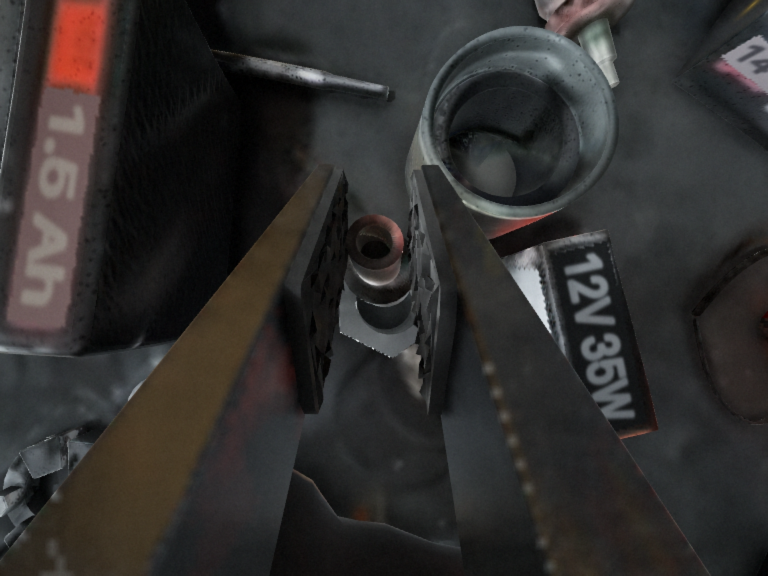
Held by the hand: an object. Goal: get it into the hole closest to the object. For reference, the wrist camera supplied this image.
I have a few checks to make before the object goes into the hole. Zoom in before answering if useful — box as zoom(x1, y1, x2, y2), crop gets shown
zoom(280, 200, 460, 380)
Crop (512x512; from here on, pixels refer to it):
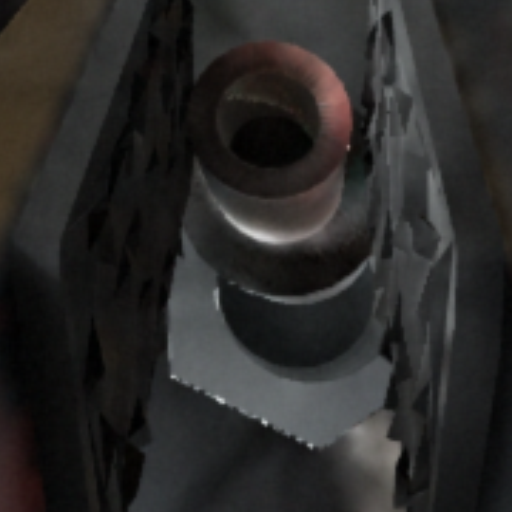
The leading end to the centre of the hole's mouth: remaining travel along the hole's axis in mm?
Hard to tell from nearly end-on: roughly 1 to 15 mm. A look from the side would help.
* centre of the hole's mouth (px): [310, 284]
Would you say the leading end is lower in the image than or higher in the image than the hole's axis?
higher
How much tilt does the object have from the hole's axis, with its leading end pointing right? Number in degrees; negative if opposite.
6.2
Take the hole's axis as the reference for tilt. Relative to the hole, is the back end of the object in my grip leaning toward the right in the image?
No
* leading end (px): [296, 223]
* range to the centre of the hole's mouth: 13.0 cm
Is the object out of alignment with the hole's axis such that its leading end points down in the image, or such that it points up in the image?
down
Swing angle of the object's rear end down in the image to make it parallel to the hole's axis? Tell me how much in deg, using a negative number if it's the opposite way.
5.3
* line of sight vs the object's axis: 9.9°
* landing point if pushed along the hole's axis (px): [294, 225]
